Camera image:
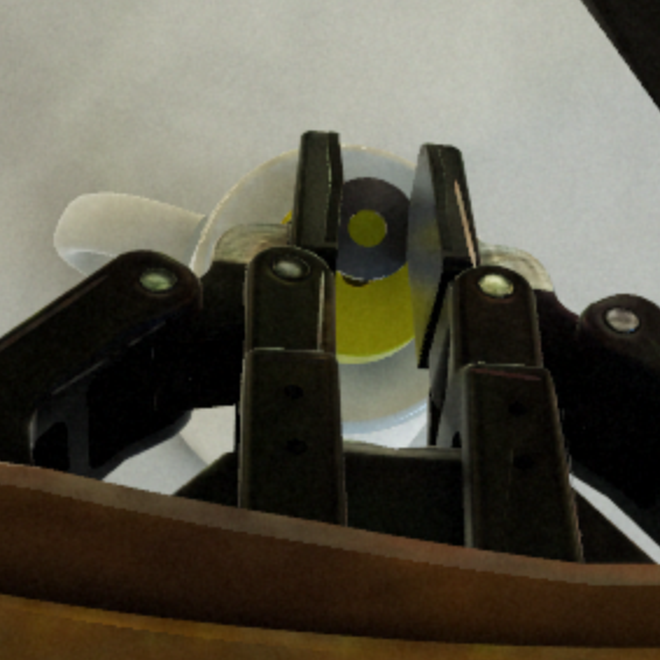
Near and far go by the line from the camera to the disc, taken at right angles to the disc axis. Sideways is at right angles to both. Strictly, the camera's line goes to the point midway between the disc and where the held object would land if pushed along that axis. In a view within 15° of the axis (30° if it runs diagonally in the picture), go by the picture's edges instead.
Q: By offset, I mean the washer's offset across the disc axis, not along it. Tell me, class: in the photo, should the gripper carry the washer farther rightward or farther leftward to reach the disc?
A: It should carry it farther rightward.
